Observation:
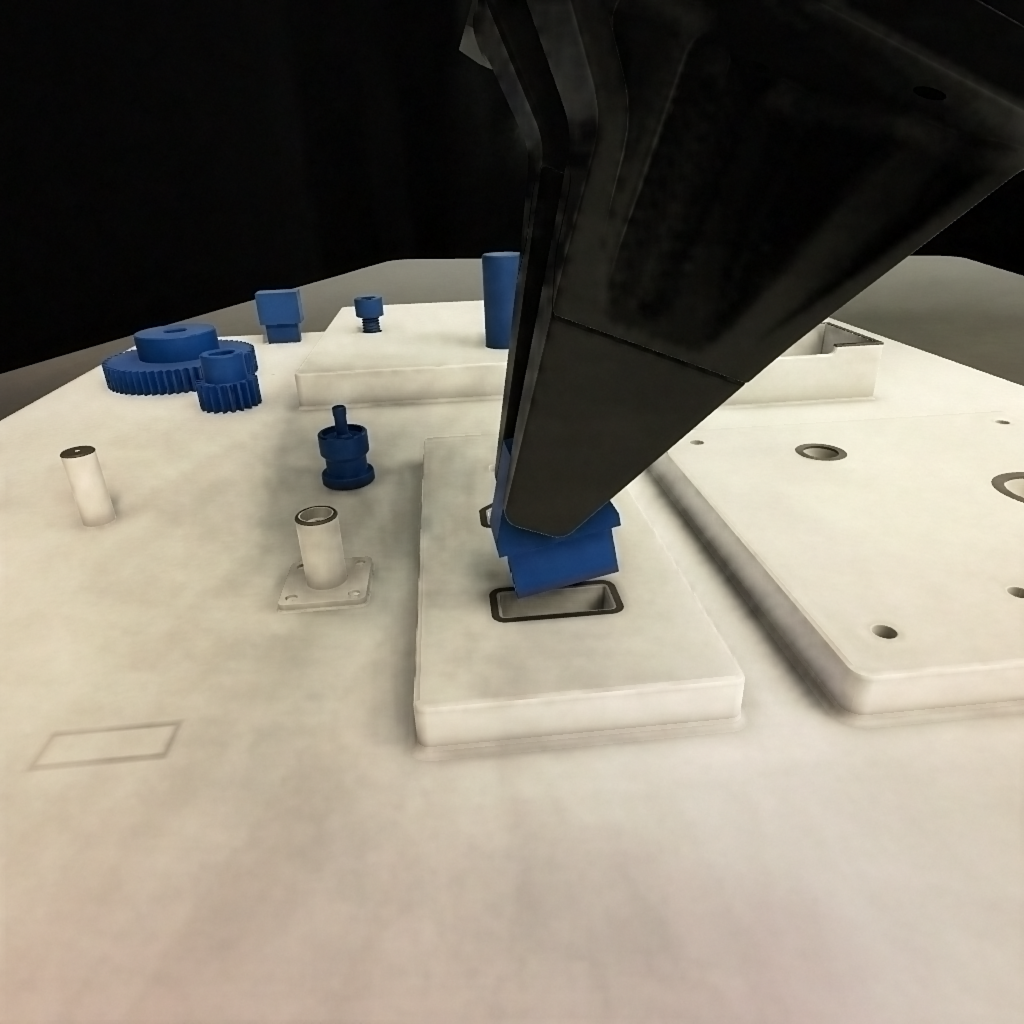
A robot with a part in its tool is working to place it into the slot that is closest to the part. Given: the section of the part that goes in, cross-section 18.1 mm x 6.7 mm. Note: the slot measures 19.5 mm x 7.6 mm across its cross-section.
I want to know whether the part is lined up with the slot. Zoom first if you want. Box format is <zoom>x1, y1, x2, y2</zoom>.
<zoom>440, 420, 650, 630</zoom>
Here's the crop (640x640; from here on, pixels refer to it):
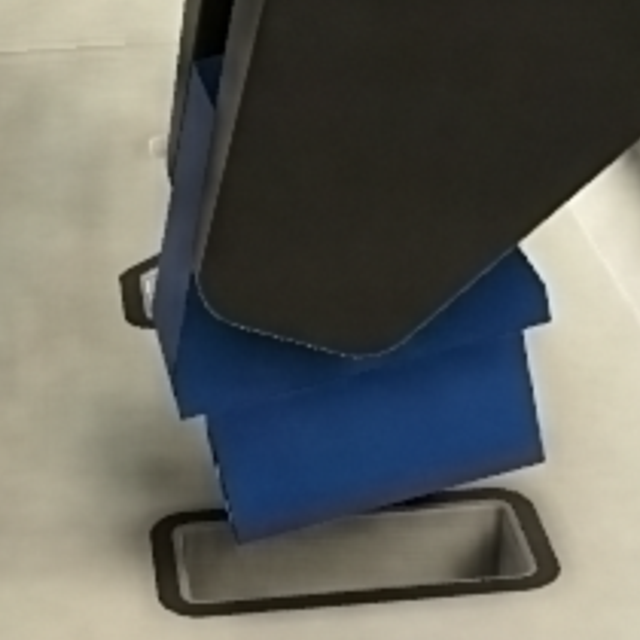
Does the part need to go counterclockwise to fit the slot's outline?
No
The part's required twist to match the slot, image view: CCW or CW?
CW
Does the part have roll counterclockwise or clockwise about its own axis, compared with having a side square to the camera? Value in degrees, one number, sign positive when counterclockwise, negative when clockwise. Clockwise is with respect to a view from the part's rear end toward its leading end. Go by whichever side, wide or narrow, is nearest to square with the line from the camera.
+6
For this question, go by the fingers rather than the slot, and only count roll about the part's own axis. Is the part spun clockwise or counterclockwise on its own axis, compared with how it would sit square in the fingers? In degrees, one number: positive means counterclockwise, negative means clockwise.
+1
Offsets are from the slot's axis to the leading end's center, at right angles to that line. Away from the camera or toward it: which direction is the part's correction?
Toward the camera.
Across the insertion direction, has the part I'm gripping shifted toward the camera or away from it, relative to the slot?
It has shifted away from the camera.
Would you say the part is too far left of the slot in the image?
No
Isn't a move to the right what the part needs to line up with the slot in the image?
No
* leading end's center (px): (379, 474)
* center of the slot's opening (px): (351, 549)
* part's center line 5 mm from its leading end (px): (363, 400)
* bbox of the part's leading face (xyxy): [220, 408, 546, 545]
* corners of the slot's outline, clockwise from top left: (179, 527), (501, 502), (530, 571), (190, 599)
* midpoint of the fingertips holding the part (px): (285, 288)
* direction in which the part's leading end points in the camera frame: [0.21, 0.88, 0.42]
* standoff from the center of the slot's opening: 4.5 mm
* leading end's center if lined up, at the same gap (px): (351, 483)
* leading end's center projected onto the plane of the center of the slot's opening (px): (379, 540)
